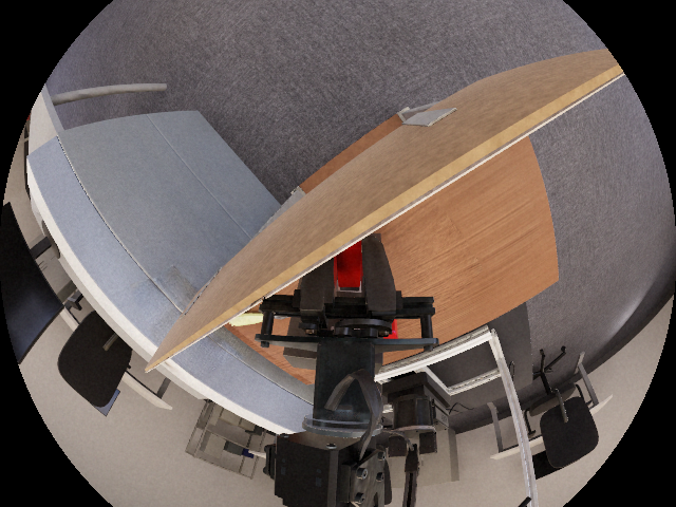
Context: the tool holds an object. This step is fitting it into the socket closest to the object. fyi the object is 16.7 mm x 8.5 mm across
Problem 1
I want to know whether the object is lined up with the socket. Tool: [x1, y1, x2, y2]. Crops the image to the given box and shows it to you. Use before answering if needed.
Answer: [300, 210, 410, 320]
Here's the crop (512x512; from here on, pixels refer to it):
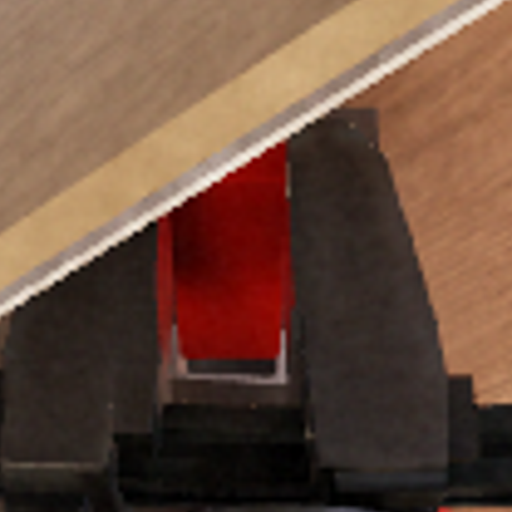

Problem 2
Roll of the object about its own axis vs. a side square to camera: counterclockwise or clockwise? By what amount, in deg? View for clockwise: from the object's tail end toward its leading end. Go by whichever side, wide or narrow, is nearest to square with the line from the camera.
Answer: 2° clockwise

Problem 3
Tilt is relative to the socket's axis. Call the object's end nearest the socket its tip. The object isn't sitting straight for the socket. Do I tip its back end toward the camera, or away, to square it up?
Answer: Away

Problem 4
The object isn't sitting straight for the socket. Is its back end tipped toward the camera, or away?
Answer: Toward

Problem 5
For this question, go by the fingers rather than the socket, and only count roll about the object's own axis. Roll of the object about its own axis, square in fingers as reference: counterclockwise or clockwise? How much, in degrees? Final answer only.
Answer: 0°

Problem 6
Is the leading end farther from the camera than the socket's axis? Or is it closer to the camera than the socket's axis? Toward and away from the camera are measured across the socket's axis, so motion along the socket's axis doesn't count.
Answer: closer

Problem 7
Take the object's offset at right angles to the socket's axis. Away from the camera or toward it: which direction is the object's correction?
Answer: Away from the camera.

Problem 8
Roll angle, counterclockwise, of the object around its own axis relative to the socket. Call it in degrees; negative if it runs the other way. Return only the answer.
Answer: 3
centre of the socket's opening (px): [229, 353]
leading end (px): [229, 338]
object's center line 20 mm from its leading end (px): [228, 273]
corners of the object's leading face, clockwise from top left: [181, 315], [279, 316], [279, 360], [179, 359]
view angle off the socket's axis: 33°
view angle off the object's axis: 29°
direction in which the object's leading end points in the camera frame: [0.05, 0.60, 0.80]
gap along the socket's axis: 11.0 mm
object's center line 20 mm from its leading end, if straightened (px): [229, 264]
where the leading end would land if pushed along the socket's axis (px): [229, 373]
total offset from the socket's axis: 4.2 mm
